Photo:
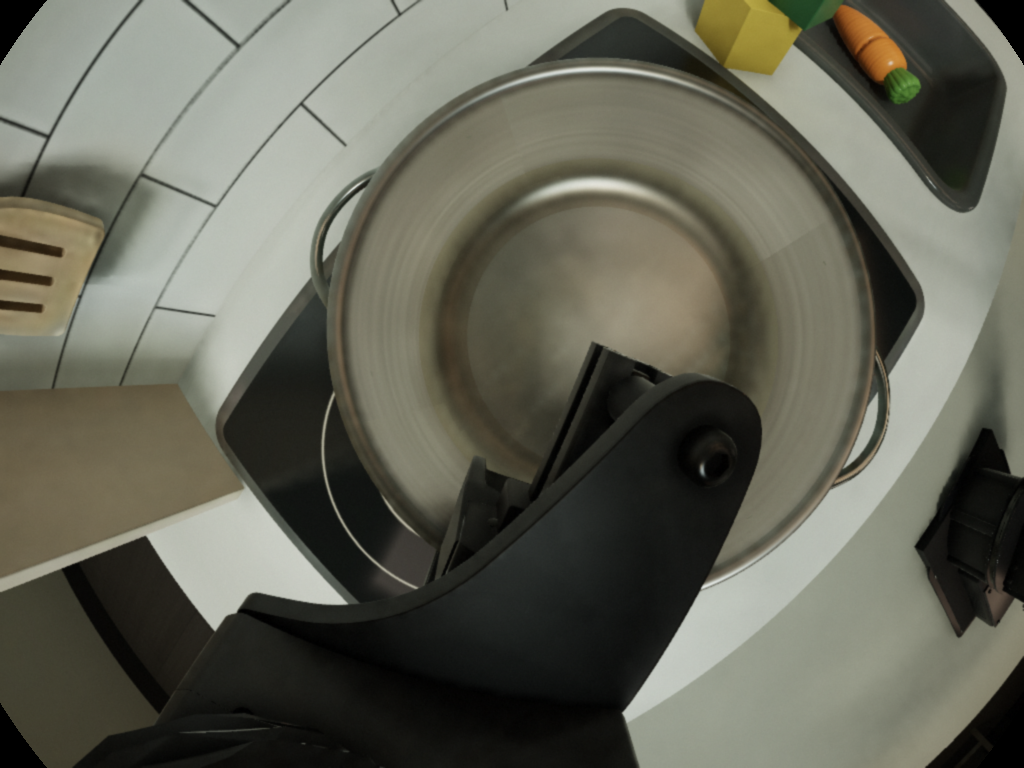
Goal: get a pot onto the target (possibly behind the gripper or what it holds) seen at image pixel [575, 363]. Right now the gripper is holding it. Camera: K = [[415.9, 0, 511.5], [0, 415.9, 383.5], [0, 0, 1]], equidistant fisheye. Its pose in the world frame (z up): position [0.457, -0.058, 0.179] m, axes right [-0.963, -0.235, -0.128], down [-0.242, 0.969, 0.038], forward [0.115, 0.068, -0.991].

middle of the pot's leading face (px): (600, 334)
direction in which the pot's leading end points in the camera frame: [0.16, -0.02, 0.99]
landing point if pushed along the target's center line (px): (598, 336)
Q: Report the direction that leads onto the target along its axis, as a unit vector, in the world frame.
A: [0.00, 0.00, -1.00]
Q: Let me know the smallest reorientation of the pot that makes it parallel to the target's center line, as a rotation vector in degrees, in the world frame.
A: [-1, -2, 0]
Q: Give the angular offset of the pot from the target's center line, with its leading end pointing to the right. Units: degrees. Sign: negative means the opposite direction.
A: +2
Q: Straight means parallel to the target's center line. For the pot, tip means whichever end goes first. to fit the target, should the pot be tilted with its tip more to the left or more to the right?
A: left
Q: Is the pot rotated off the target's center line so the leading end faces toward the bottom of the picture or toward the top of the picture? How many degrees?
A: down, 1 degree
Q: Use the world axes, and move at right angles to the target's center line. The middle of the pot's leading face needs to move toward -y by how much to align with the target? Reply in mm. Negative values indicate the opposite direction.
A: -10.3
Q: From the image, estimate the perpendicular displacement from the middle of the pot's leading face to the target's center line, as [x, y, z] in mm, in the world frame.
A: [5.5, 10.3, 0.0]
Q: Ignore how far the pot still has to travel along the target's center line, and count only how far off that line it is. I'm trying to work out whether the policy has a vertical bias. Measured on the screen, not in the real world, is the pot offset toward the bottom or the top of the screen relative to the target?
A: Top
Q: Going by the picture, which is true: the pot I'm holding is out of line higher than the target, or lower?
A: higher
